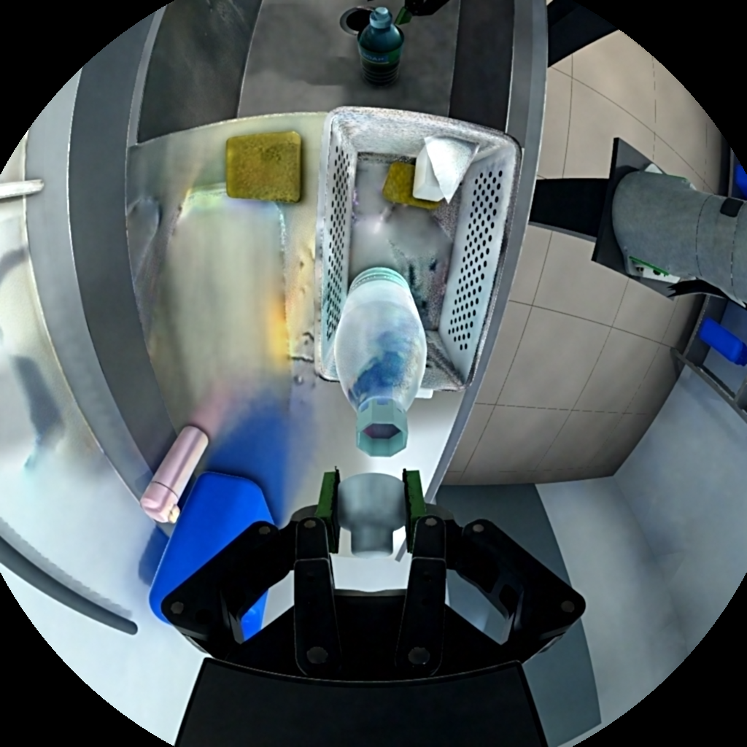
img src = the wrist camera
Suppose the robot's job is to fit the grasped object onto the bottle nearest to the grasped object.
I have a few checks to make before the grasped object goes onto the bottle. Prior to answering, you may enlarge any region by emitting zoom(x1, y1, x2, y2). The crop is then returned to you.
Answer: zoom(260, 320, 500, 560)
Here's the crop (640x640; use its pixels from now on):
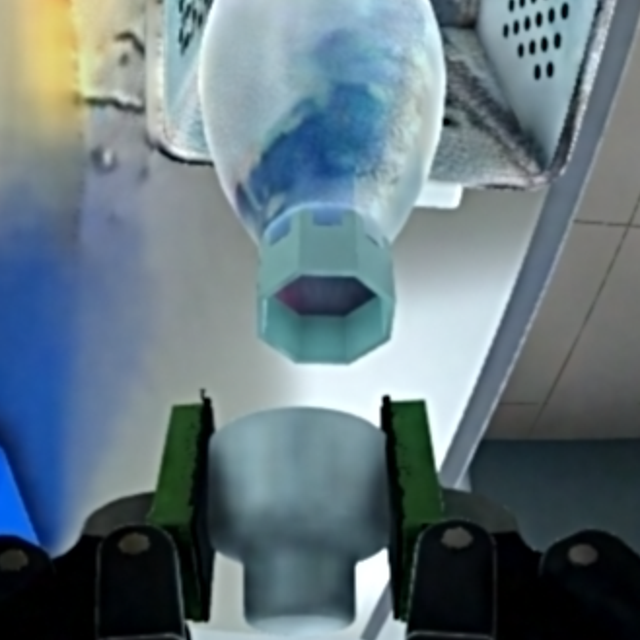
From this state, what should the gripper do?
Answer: Swing the grasped object's back end 8 degrees nearer to the camera, pivoting on its leading end. Shift the grasped object 4.9 mm to the right and 13.0 mm nearer to the camera. Then slide it straight on.
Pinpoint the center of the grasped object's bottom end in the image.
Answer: (299, 446)
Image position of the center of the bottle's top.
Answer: (325, 320)
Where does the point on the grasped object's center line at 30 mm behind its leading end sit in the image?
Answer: (299, 594)
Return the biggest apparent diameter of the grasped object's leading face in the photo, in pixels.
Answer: 180 px
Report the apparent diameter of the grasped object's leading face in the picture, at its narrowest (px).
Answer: 79 px
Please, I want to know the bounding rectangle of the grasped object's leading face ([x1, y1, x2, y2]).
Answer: [209, 402, 389, 482]
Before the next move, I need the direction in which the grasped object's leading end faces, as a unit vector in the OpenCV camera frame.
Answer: [-0.01, -0.66, 0.75]
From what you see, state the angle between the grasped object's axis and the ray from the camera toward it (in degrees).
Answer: 63 degrees
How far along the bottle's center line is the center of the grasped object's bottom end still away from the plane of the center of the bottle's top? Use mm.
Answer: 21.6 mm
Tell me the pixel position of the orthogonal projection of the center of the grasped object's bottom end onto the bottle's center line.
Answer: (326, 405)
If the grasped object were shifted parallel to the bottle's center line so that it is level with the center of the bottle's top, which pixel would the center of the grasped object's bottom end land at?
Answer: (301, 363)
